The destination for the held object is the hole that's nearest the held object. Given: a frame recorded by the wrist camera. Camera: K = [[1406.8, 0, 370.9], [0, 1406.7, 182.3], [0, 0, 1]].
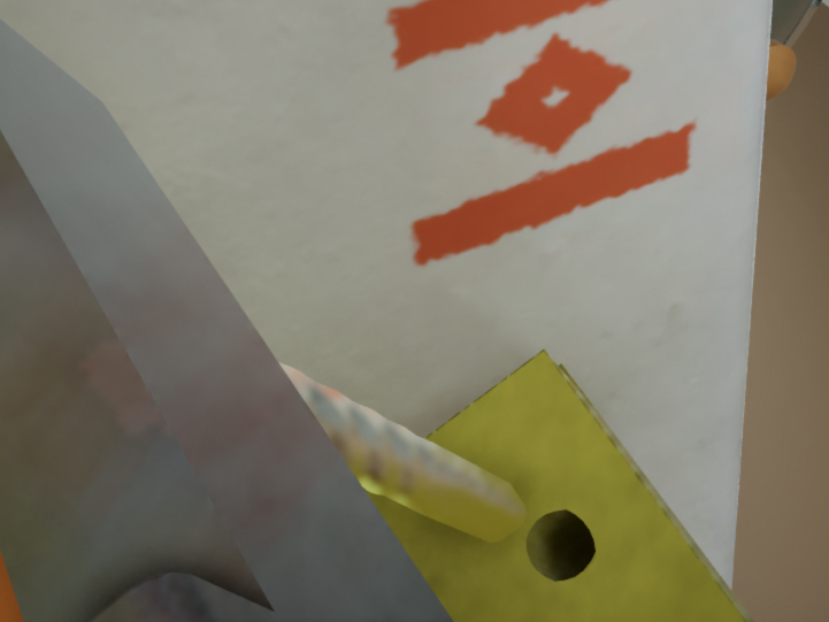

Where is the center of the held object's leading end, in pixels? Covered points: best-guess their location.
(499, 512)
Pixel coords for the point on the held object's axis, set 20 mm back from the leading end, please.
(426, 477)
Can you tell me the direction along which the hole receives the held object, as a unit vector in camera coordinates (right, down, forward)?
[0.31, 0.34, 0.89]
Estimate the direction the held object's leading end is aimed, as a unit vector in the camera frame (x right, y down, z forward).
[0.39, 0.35, 0.85]
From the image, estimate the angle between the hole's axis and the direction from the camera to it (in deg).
12.3
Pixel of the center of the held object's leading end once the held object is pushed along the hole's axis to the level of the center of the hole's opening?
(541, 536)
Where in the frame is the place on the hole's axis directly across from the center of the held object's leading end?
(520, 521)
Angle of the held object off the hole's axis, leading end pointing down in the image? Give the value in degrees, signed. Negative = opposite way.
1.2
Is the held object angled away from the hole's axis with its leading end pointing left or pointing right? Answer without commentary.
Right
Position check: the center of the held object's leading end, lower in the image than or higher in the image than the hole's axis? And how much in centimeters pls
0.10 cm higher
